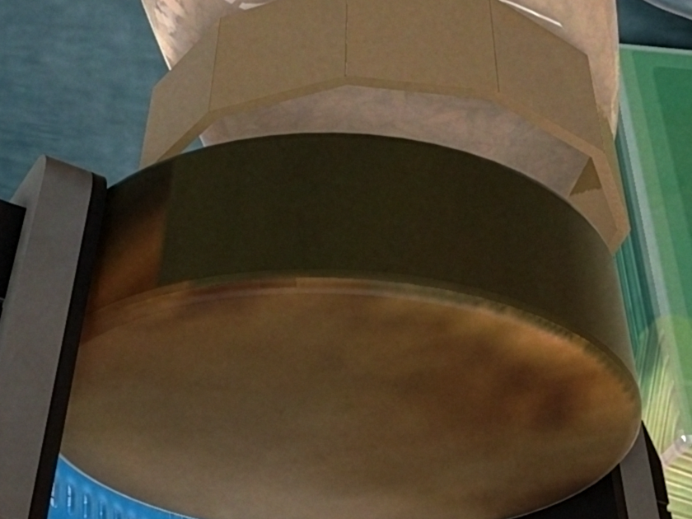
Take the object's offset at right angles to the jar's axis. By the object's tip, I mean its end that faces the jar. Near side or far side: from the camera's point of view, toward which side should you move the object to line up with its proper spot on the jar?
Near side

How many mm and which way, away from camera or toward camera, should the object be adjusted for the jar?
2.8 mm toward the camera.

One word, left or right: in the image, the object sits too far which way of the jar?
left

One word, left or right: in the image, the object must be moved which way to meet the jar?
right

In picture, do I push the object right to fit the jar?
Yes
